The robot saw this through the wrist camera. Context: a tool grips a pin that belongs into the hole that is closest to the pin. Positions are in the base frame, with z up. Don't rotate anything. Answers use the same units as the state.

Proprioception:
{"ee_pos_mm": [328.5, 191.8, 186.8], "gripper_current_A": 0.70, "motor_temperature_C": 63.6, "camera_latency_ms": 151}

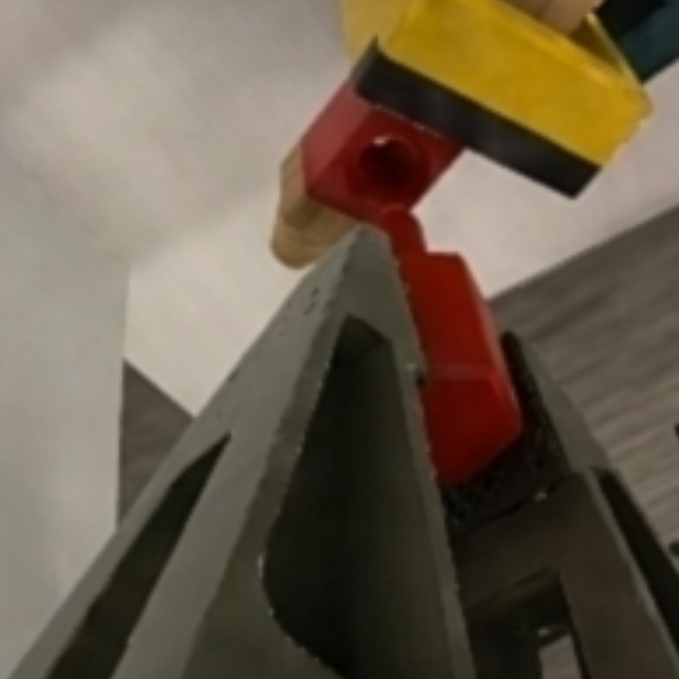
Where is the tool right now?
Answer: [328.5, 191.8, 186.8]

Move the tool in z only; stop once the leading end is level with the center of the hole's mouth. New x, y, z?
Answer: [328.5, 191.8, 180.5]
